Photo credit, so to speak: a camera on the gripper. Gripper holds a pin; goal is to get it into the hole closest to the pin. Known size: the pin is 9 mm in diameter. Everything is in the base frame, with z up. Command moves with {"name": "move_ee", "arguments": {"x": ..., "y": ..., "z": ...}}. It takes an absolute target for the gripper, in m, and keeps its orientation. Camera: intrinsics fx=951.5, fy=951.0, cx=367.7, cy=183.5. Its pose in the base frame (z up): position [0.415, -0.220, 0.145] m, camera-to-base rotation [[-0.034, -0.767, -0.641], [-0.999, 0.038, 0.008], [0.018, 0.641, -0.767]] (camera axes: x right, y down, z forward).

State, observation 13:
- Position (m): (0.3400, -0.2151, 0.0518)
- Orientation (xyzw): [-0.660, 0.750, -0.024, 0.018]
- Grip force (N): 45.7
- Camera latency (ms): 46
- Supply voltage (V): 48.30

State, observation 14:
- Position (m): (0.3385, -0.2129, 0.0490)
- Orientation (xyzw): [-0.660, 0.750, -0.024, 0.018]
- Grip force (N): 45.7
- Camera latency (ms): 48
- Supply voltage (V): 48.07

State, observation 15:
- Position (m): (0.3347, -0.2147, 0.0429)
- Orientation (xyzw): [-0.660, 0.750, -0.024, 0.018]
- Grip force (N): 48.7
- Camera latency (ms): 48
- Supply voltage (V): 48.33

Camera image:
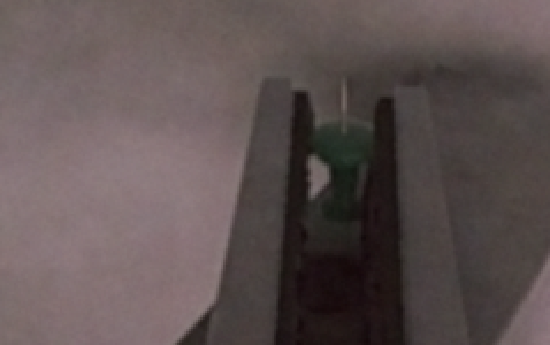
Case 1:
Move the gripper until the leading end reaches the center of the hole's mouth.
{"name": "move_ee", "arguments": {"x": 0.3301, "y": -0.2123, "z": 0.0524}}

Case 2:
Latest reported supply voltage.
48.33 V

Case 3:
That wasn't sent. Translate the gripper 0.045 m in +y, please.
{"name": "move_ee", "arguments": {"x": 0.3347, "y": -0.1697, "z": 0.0429}}
